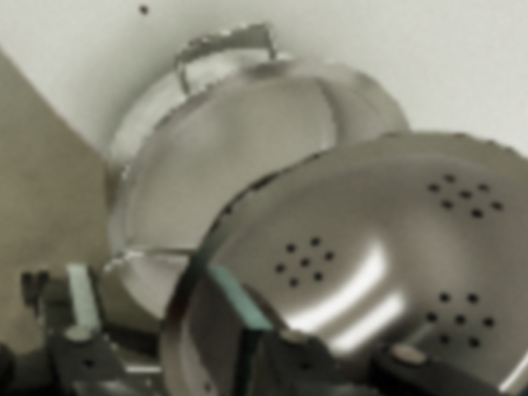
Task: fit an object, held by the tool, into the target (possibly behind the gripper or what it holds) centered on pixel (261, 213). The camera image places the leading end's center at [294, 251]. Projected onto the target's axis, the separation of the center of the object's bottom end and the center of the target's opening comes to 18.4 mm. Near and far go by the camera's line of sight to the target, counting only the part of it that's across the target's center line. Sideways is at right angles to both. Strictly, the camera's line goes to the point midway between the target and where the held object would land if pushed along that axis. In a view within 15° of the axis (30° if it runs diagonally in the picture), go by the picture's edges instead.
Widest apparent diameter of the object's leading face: 198 px
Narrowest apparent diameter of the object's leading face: 154 px
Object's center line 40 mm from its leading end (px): [364, 328]
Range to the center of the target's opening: 22.0 cm
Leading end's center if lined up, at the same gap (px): [288, 242]
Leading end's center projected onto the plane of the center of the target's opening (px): [267, 221]
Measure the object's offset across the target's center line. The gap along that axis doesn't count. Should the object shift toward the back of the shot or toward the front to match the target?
Toward the front
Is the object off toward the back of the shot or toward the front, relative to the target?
Toward the back
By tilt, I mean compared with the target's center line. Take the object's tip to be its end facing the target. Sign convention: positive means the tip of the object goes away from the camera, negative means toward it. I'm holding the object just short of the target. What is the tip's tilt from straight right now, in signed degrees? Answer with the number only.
6
